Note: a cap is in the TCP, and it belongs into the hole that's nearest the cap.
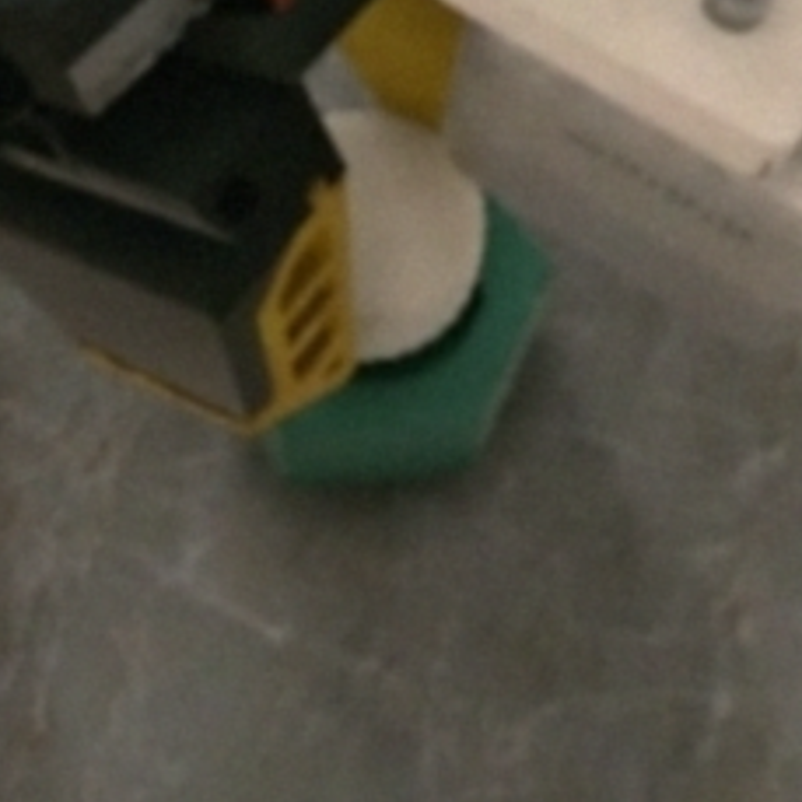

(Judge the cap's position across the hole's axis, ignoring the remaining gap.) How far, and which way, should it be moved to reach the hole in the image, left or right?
1.6 mm right
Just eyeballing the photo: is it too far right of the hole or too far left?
It's too far left.
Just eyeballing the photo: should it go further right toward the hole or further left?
It should go further right.
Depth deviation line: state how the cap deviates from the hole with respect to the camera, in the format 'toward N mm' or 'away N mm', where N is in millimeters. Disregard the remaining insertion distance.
away 1.1 mm
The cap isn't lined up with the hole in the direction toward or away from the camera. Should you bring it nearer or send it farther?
Nearer
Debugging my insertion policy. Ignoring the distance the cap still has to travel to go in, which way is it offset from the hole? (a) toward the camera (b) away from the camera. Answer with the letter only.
b
